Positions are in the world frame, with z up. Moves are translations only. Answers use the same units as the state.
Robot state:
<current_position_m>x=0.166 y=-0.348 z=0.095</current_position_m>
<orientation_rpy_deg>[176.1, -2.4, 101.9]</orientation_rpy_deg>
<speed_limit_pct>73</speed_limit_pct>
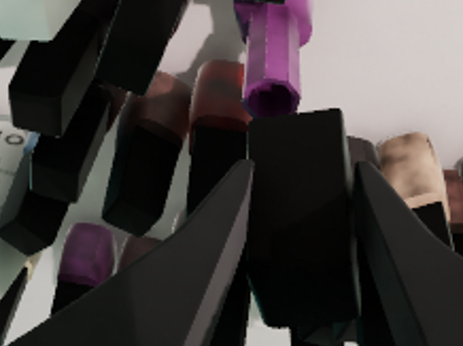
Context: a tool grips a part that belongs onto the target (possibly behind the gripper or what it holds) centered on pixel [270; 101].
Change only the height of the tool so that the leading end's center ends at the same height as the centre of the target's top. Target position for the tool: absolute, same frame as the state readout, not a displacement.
x=0.166 y=-0.348 z=0.070

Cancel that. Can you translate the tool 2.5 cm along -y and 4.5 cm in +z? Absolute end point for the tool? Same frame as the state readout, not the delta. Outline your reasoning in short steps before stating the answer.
Now at x=0.166 y=-0.348 z=0.095
Move by x=0.000 y=-0.025 z=0.045
x: 0.166 + 0.000 = 0.166
y: -0.348 - 0.025 = -0.373
z: 0.095 + 0.045 = 0.140
Final answer: x=0.166 y=-0.373 z=0.140
